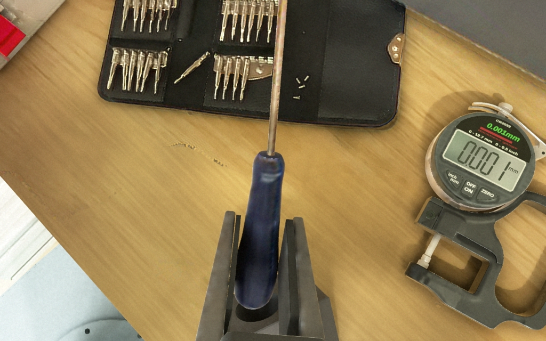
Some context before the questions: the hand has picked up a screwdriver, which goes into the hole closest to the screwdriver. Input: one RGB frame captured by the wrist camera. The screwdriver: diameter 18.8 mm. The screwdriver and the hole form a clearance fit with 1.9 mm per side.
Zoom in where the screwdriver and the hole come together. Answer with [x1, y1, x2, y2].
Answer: [140, 131, 350, 341]
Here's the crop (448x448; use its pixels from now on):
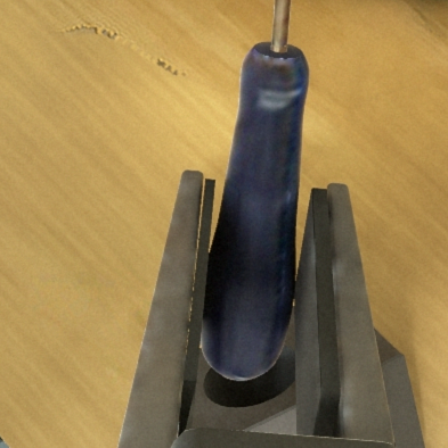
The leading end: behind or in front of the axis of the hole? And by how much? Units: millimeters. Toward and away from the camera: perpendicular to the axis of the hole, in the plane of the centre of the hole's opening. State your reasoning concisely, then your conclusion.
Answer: Leading end at (238,367), hole at (251,373)
Gap along the axis ≈ 12.0 mm
Pushed straight in, it lands at (252,413)
Its miss has a component of 37.7 px toward the viewer
Scale that way ≈ 2.77 px/mm
Offset = 37.7 / 2.77 = 13.6 mm
Final answer: 13.6 mm in front
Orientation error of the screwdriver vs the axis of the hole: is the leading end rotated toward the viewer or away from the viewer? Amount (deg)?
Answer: 6° away
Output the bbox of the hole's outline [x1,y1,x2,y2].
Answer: [203, 342, 300, 407]
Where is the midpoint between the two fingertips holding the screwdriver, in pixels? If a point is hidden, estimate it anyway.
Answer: (258,236)
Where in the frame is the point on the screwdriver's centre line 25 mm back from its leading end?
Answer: (249,264)
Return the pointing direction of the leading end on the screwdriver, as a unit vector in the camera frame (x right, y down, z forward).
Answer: [-0.10, 0.92, 0.37]
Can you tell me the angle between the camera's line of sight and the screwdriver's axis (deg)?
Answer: 52
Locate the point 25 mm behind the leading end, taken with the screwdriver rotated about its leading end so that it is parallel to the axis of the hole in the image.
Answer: (208,265)
